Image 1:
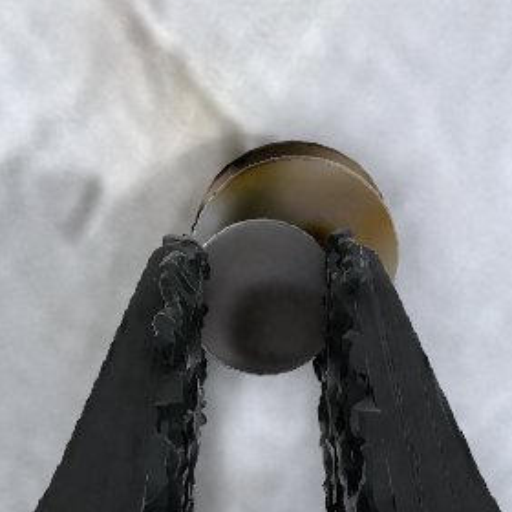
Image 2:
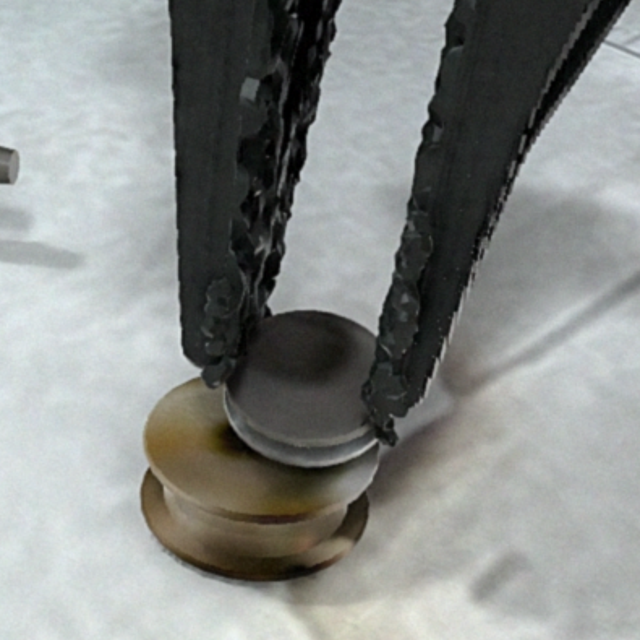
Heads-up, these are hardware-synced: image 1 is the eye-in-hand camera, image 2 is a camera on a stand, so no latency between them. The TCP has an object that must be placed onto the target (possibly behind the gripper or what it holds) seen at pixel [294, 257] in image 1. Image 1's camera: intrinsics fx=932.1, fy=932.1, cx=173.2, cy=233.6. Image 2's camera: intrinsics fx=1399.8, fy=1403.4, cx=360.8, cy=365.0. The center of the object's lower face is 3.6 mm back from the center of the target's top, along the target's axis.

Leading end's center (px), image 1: (261, 293)
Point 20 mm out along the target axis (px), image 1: (303, 331)
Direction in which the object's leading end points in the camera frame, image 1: [0.08, -0.08, 0.99]
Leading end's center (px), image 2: (308, 399)
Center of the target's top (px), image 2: (262, 437)
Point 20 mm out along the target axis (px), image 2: (281, 267)
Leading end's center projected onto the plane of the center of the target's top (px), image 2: (305, 427)
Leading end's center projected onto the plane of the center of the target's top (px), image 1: (261, 282)
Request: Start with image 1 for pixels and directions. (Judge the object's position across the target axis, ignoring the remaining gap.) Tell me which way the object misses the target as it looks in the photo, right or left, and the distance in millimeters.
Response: Left, 4.0 millimeters
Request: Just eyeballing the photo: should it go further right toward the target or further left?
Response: It should go further right.
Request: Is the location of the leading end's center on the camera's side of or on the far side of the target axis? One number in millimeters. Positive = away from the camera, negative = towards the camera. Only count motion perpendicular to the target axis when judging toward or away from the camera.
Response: 2.7
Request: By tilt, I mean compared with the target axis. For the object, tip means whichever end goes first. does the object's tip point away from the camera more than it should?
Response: yes
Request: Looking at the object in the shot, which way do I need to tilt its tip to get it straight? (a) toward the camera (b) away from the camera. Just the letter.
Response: a
